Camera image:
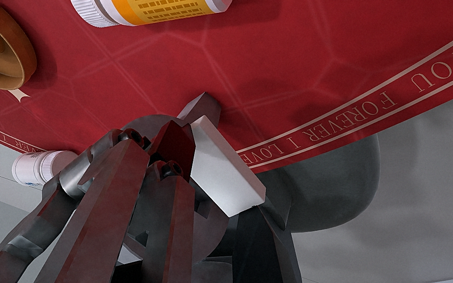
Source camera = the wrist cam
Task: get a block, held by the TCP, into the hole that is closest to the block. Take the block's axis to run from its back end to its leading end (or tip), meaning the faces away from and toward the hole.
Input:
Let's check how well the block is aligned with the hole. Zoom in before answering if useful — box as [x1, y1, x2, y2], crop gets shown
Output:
[90, 100, 270, 280]
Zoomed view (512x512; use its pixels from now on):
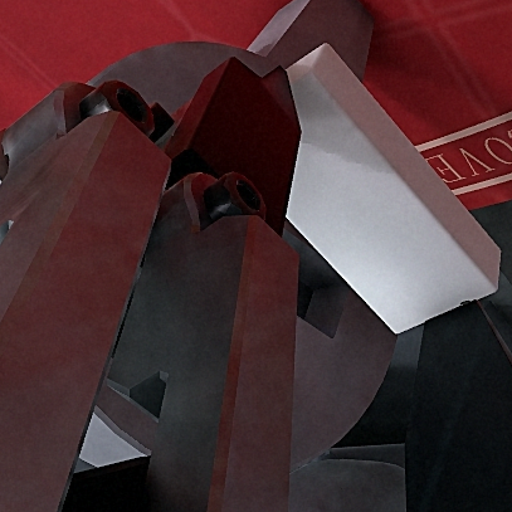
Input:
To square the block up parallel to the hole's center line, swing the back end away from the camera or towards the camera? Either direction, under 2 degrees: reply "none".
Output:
towards
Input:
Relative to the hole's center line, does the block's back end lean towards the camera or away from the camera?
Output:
away
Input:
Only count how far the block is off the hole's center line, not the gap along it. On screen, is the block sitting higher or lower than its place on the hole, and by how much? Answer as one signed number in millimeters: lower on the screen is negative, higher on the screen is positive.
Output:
-1 mm
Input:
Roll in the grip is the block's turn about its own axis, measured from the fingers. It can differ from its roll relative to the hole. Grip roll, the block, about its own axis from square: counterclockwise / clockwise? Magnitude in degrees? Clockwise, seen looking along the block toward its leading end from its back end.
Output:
0 degrees
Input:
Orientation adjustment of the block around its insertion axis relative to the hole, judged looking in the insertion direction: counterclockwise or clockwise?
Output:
counterclockwise
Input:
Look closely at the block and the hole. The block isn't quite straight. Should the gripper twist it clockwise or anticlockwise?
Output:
anticlockwise
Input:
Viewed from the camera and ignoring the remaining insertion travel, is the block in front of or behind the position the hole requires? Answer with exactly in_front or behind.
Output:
in_front
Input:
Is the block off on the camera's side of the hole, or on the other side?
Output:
the camera's side
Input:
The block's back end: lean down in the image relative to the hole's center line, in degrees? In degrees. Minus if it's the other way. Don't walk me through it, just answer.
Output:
-6
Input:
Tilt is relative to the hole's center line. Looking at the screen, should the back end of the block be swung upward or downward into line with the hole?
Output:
downward
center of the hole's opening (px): x=249, y=242
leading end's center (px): x=315, y=223
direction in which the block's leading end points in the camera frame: [-0.77, 0.46, 0.44]
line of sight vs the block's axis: 56 degrees
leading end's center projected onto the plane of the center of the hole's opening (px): x=235, y=254
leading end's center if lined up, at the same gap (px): x=328, y=210
